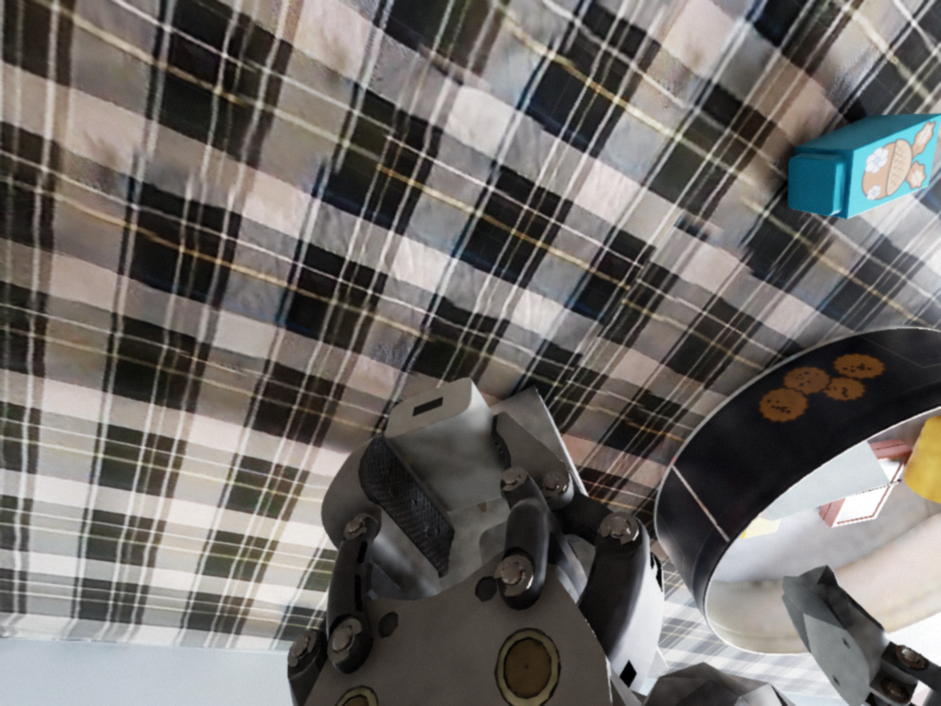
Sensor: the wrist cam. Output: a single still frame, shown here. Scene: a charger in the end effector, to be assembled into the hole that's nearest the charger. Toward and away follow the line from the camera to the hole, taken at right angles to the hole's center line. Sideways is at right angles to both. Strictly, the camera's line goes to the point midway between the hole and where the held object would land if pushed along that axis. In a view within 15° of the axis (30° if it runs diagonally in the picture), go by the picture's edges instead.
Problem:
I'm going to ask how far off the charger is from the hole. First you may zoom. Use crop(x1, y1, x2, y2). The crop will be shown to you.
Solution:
crop(380, 390, 620, 630)
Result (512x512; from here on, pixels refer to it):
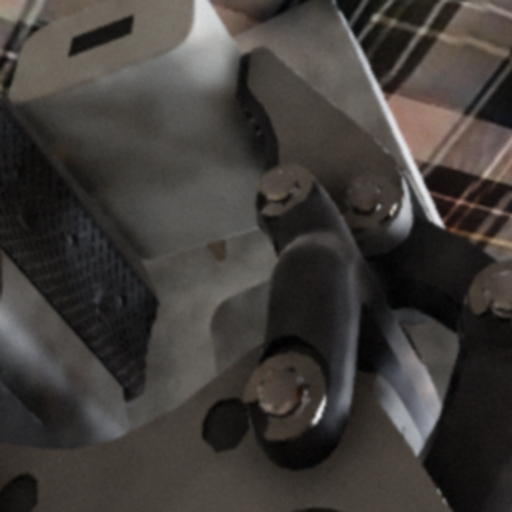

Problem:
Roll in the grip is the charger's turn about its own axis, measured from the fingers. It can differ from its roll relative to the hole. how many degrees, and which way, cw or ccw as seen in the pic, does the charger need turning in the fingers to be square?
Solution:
7° ccw

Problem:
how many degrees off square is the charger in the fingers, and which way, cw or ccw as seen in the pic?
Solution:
7° cw

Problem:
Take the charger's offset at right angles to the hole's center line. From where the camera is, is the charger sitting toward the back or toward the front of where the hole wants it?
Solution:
back

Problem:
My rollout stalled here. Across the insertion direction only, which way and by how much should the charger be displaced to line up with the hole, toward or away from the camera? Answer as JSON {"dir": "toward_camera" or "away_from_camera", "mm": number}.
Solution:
{"dir": "toward_camera", "mm": 19.8}

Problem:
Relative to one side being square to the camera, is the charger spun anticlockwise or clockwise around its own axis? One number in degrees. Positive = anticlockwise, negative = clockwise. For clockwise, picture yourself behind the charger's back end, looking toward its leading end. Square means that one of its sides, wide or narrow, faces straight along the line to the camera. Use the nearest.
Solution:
-28

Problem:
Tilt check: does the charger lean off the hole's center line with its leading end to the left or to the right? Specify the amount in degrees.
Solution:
1° left

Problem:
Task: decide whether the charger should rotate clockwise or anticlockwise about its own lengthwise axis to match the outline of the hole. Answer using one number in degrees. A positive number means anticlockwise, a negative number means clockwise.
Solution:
9

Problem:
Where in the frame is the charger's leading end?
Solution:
(250,244)

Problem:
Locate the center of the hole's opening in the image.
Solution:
(301,318)

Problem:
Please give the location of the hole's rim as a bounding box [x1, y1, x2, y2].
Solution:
[206, 232, 412, 412]

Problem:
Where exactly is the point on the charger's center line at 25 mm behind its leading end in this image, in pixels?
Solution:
(198,171)

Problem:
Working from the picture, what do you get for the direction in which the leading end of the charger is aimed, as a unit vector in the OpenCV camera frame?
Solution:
[0.45, 0.76, 0.47]

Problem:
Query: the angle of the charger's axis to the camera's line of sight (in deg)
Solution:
43

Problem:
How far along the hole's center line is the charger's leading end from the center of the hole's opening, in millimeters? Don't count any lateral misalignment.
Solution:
3.1 mm

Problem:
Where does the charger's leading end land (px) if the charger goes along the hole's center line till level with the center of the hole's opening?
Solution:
(256,252)
